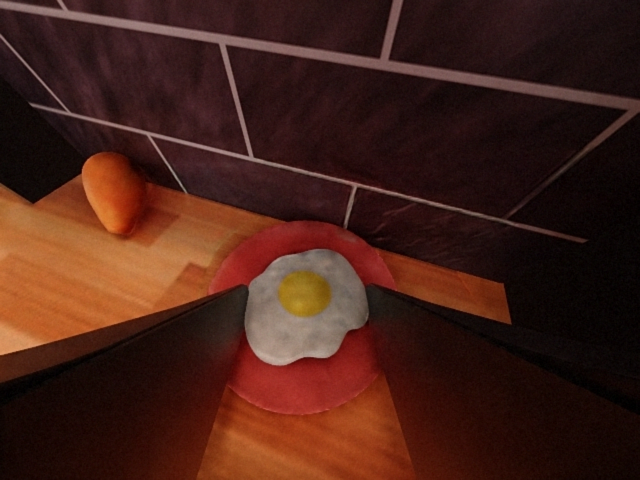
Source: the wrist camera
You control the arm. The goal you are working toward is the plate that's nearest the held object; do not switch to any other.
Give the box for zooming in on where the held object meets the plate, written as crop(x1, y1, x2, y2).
crop(120, 90, 510, 480)
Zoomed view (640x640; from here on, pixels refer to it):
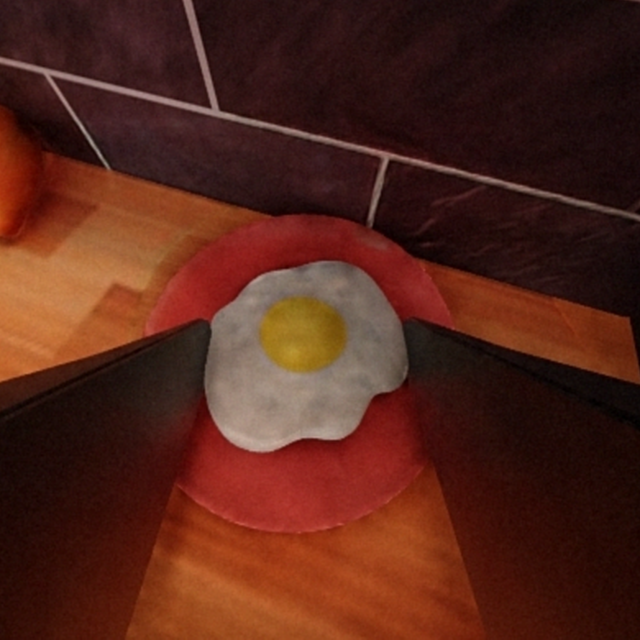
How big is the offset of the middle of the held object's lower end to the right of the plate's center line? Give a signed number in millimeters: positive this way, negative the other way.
0
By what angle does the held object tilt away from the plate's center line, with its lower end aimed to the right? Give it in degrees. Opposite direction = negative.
-1
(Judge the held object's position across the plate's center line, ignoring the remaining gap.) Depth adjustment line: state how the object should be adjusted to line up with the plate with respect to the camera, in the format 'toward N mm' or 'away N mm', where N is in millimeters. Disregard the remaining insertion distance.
away 4 mm
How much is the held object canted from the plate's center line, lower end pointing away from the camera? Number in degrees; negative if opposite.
-8
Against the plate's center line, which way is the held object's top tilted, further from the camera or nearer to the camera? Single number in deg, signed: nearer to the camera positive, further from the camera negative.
-8
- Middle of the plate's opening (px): (306, 334)
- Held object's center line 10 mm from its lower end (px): (304, 325)
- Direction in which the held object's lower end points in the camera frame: [-0.04, 0.67, 0.74]
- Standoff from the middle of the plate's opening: 5 mm
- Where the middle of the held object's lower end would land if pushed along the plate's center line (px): (305, 347)
